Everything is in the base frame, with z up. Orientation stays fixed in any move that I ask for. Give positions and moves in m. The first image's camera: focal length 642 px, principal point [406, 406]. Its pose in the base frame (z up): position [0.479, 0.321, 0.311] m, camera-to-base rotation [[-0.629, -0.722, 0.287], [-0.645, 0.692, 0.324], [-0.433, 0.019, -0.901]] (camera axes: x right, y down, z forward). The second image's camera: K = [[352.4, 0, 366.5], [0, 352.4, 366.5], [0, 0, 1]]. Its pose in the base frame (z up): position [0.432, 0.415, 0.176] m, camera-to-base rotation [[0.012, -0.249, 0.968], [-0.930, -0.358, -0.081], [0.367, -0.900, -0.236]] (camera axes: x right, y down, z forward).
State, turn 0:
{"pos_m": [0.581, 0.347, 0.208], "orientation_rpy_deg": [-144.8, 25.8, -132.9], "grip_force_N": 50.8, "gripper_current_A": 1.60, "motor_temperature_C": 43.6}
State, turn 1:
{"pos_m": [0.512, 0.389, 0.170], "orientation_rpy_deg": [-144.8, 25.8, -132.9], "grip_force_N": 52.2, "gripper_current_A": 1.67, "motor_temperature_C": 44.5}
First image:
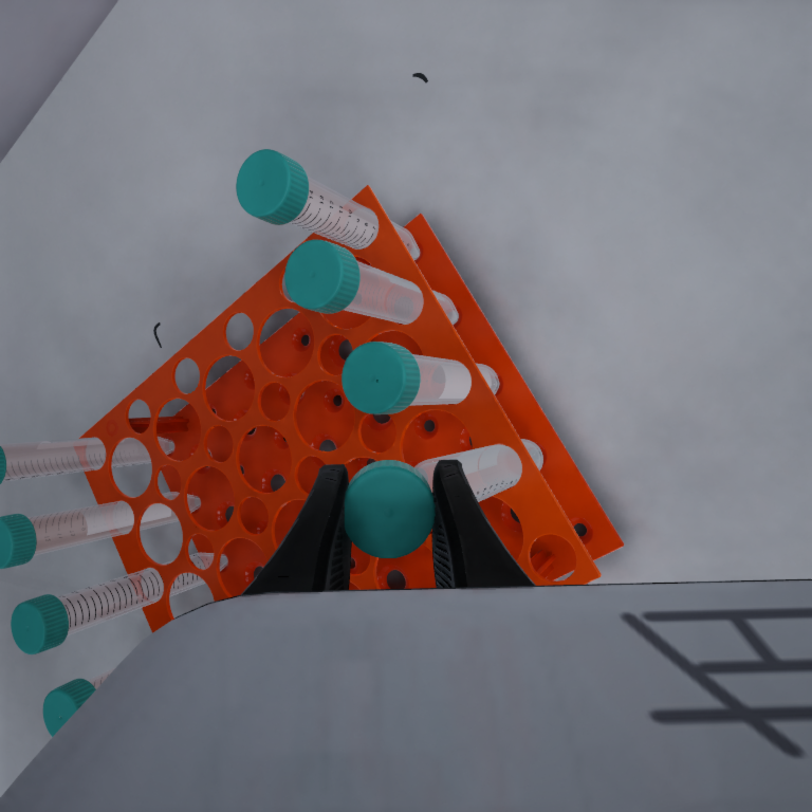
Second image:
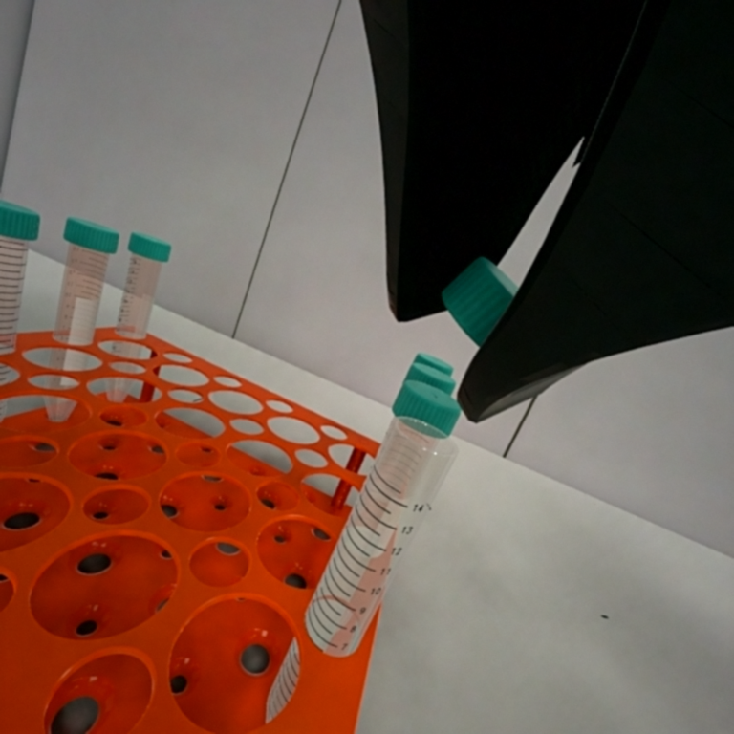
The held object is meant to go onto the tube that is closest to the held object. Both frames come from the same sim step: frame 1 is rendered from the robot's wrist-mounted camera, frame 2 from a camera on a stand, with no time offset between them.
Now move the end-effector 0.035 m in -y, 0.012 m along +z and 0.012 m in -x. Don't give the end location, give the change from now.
[-0.012, -0.035, 0.012]
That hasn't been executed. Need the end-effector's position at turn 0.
[0.581, 0.347, 0.208]
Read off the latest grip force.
52.2 N
